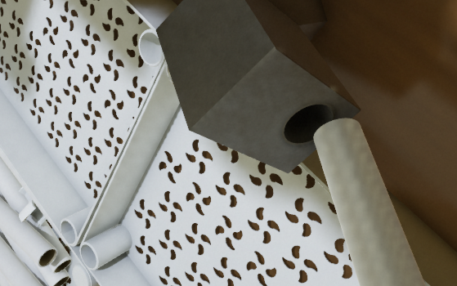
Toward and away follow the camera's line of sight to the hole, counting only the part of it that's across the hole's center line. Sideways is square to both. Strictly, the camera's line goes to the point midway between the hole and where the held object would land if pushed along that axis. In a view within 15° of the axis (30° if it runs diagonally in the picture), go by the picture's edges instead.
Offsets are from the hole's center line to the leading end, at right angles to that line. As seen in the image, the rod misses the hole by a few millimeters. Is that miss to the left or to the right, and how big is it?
To the right, 6.8 mm
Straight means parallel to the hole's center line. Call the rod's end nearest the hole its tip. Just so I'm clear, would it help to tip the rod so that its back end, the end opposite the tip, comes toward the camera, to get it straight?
Yes
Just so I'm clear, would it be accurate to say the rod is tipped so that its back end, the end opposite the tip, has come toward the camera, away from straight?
No
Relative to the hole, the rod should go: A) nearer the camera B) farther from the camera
A
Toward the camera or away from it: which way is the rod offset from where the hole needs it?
Away
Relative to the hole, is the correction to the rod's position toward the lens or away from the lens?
Toward the lens
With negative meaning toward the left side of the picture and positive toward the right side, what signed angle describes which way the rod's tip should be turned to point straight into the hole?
-12°
